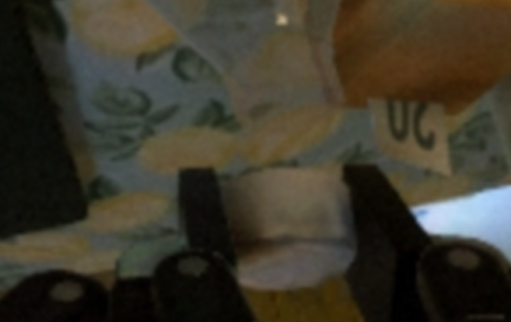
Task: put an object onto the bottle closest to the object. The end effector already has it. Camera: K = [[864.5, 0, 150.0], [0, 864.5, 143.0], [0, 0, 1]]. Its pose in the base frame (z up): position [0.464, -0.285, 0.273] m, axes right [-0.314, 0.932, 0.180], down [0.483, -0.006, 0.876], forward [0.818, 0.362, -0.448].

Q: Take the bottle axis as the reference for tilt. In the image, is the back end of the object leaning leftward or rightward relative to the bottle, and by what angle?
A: Leftward, 7.7°

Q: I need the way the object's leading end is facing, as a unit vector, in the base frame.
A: [0.00, 0.16, -0.99]

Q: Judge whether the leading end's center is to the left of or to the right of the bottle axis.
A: Left

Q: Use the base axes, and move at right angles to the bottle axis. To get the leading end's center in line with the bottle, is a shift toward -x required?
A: Yes

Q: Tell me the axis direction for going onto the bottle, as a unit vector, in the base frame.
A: [0.00, 0.00, -1.00]

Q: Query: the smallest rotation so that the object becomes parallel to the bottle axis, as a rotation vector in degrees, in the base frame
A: [-9, 0, 0]

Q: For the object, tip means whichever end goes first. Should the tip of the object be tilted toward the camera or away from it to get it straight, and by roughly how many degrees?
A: Toward the camera, 4.9°

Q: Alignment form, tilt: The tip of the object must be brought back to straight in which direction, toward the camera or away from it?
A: The tip must be brought back 4.9° toward the camera.
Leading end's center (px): [277, 199]
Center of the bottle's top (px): [291, 110]
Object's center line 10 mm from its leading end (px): [282, 246]
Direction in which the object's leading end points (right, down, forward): [-0.03, -0.87, 0.50]
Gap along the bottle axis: 18.3 mm
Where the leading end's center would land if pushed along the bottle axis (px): [255, 118]
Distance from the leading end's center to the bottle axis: 7.4 mm
